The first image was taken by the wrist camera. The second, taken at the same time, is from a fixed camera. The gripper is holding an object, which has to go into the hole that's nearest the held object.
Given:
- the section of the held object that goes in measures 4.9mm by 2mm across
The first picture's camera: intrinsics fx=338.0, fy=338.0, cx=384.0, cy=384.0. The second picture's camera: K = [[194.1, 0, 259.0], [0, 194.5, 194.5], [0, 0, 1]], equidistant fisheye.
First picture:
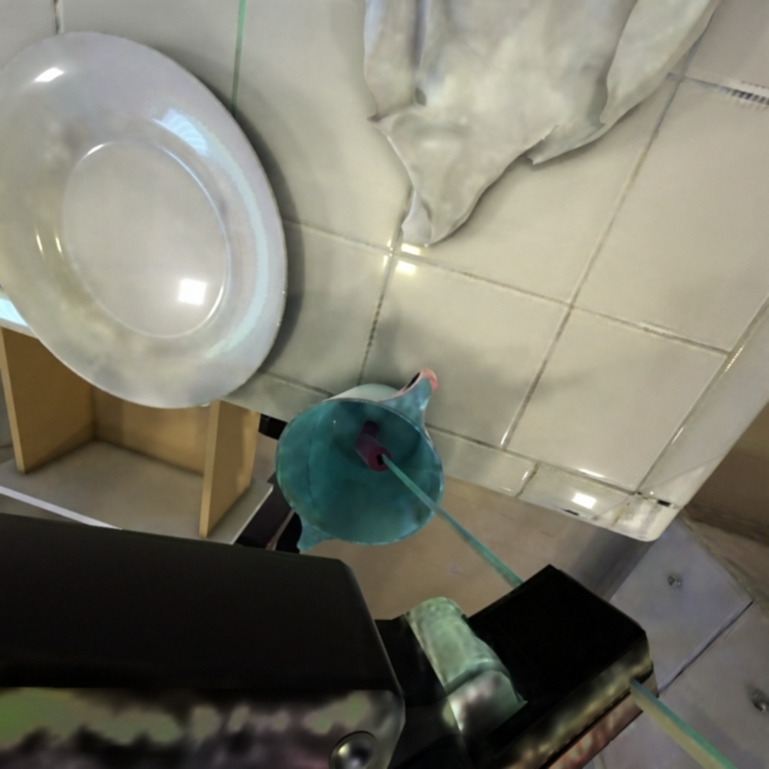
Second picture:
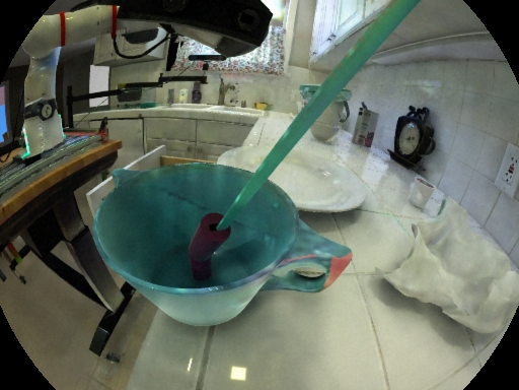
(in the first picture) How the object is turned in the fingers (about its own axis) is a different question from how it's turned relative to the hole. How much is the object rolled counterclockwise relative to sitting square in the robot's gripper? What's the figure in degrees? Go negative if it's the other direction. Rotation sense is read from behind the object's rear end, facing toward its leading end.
2
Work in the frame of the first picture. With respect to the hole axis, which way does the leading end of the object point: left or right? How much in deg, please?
left, 1 degree
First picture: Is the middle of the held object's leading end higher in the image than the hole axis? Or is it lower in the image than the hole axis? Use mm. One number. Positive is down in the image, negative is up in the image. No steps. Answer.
-1.7
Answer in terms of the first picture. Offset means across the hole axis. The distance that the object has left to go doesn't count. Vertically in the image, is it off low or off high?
High
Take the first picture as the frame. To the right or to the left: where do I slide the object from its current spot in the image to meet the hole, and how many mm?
To the left, 1.3 mm
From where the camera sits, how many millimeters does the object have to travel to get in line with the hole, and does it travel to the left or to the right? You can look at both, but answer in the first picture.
1.3 mm, to the left
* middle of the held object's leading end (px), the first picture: (383, 457)
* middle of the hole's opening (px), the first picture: (380, 459)
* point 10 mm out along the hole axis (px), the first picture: (385, 465)
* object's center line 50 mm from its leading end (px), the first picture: (420, 491)
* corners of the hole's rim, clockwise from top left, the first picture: (376, 456), (381, 454), (383, 463), (379, 465)
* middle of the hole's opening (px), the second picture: (216, 227)
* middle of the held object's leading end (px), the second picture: (221, 228)
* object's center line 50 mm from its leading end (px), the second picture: (290, 144)
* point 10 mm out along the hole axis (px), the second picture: (223, 217)
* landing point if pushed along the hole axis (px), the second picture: (219, 230)
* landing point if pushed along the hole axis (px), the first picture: (382, 456)
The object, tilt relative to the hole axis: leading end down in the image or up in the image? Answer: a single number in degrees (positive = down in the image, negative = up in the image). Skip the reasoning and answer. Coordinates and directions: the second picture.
-1
